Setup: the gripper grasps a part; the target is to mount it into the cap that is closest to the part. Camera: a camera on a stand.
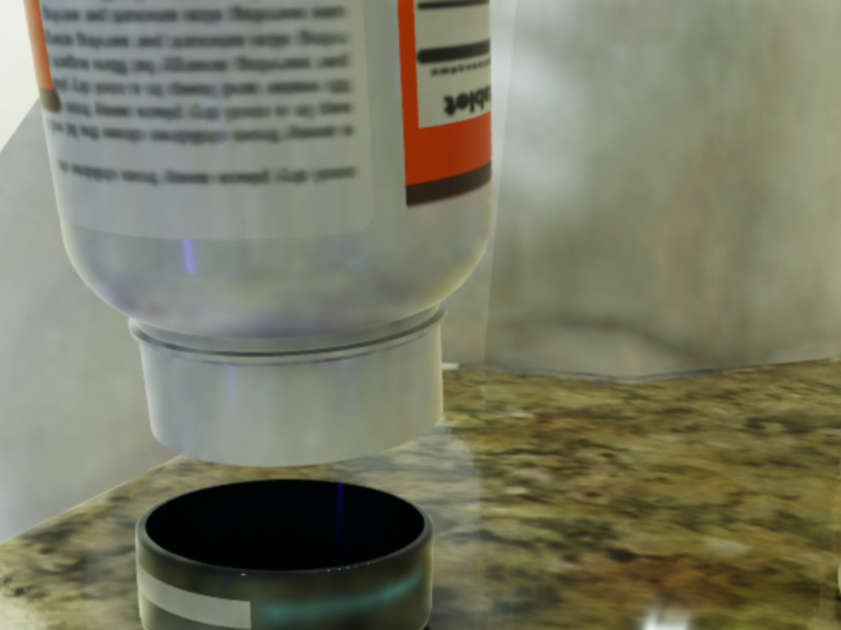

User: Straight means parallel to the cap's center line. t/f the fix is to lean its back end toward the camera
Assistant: false

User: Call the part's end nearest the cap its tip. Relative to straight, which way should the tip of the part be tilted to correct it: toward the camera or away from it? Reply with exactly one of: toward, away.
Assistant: toward

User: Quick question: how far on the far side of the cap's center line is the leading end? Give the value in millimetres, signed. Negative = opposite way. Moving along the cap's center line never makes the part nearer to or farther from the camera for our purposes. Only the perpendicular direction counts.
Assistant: -5

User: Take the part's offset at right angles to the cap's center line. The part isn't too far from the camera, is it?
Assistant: No, it isn't.

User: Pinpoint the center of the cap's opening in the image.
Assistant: [287, 520]

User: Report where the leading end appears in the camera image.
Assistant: [299, 412]

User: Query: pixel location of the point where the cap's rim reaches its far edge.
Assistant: [287, 479]

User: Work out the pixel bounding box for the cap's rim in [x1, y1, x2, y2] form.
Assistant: [145, 479, 424, 571]

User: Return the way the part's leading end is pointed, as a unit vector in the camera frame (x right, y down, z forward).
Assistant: [0.02, 0.91, 0.42]

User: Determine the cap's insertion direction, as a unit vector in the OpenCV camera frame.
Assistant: [-0.05, 0.94, 0.33]

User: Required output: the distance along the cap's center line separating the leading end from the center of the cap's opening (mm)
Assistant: 16

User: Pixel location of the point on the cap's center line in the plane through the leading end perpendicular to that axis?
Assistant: [286, 403]

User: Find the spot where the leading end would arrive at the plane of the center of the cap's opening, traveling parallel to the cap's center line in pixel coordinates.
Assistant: [300, 532]

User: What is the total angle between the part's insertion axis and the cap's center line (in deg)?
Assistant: 6.7
